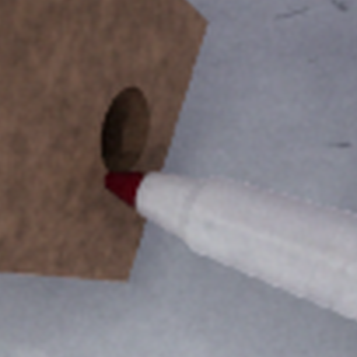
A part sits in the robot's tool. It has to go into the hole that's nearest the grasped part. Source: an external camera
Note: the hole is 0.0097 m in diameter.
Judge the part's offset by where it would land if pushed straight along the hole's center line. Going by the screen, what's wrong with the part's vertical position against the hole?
It's low

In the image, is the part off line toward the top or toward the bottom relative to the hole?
Toward the bottom

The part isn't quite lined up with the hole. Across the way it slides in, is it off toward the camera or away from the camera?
toward

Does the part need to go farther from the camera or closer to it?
Farther from the camera, by 2.7 mm.
